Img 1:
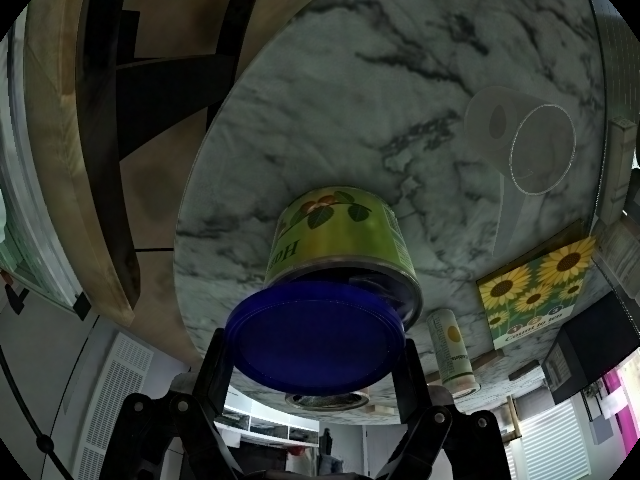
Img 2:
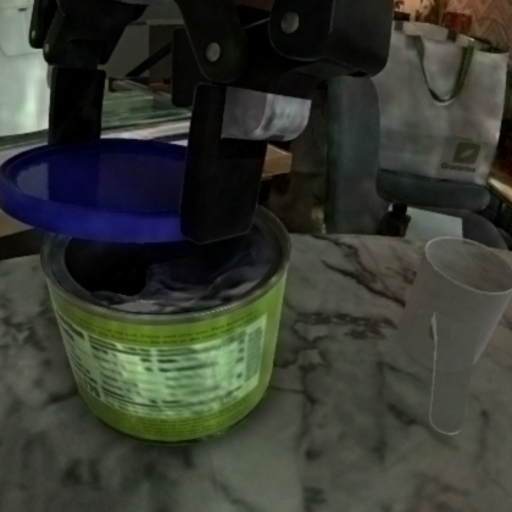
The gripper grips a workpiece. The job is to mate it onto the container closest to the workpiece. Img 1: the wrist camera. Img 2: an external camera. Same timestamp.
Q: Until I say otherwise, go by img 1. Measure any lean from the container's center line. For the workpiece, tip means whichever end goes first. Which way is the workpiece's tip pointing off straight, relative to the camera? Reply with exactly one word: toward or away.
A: away

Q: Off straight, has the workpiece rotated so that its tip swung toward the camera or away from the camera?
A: Away from the camera

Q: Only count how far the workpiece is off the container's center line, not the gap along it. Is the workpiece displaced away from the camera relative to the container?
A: Yes
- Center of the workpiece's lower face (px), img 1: (313, 347)
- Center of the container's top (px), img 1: (341, 319)
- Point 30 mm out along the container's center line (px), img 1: (344, 374)
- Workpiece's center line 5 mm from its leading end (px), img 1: (313, 356)
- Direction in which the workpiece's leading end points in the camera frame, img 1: [0.01, -0.52, 0.85]
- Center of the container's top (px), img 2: (164, 233)
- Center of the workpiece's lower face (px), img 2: (126, 187)
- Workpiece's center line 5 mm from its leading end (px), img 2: (127, 172)
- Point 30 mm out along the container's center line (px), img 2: (162, 146)
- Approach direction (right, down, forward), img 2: [-0.05, 0.87, 0.48]
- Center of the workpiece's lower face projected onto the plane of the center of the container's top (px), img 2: (129, 224)
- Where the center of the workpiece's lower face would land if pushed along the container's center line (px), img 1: (314, 323)
